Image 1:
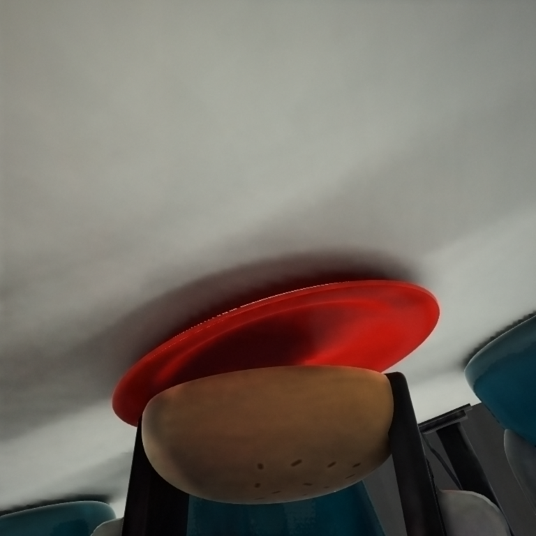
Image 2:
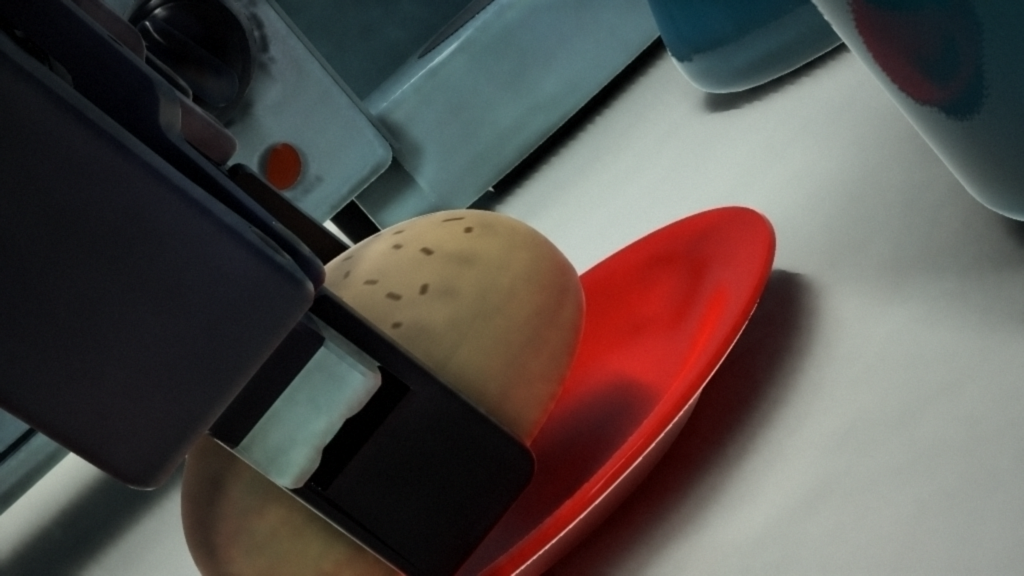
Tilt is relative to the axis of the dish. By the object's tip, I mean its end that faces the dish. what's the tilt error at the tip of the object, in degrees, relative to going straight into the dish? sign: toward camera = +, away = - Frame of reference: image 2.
-11°
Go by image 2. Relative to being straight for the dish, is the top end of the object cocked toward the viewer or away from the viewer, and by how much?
Toward the viewer, 11°
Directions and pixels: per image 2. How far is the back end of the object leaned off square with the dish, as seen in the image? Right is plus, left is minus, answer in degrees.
-4°
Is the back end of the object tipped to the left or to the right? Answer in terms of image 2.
left
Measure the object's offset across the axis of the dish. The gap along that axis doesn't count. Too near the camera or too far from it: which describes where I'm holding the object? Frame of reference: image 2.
Too near the camera.
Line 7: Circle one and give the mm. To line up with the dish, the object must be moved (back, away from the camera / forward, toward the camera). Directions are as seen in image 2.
Back, away from the camera, 1.7 mm
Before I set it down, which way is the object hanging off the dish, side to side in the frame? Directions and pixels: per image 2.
Left
